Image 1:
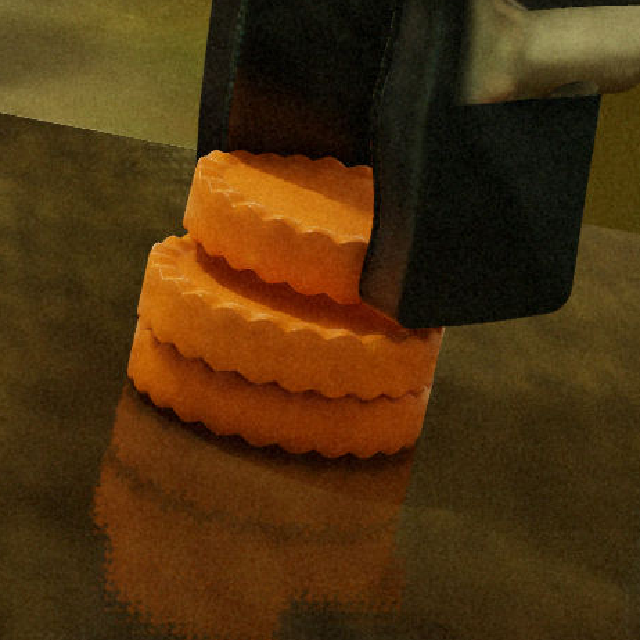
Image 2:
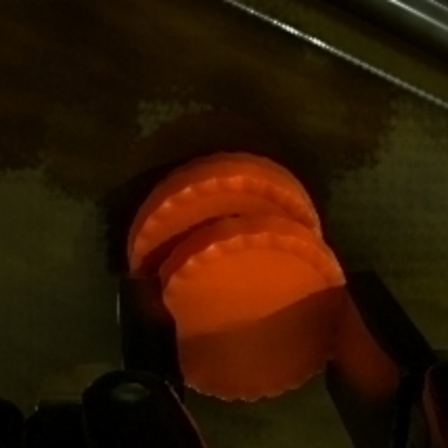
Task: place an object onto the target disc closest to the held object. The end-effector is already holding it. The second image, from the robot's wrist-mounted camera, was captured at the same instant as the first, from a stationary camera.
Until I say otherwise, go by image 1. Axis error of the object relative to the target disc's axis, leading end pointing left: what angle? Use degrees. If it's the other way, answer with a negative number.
1

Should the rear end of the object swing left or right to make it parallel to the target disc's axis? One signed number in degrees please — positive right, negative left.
-1

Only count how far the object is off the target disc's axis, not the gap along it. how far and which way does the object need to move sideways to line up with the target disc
2.4 mm left

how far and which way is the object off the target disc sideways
2.4 mm right

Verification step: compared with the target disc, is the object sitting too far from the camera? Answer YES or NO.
YES

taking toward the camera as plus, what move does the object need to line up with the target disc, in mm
+5.9 mm
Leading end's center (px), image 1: (328, 258)
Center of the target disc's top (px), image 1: (299, 282)
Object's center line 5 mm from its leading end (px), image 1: (339, 214)
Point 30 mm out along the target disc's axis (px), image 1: (363, 6)
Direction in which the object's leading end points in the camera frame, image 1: [-0.24, 0.93, 0.28]
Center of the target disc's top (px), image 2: (227, 266)
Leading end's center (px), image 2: (247, 299)
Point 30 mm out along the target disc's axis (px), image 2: (257, 372)
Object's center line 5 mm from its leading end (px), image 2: (251, 315)
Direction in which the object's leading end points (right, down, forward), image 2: [0.00, -0.35, 0.94]
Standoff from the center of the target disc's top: 1.6 mm
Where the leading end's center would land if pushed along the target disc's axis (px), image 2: (246, 294)
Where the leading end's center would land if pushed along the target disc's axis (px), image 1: (325, 272)
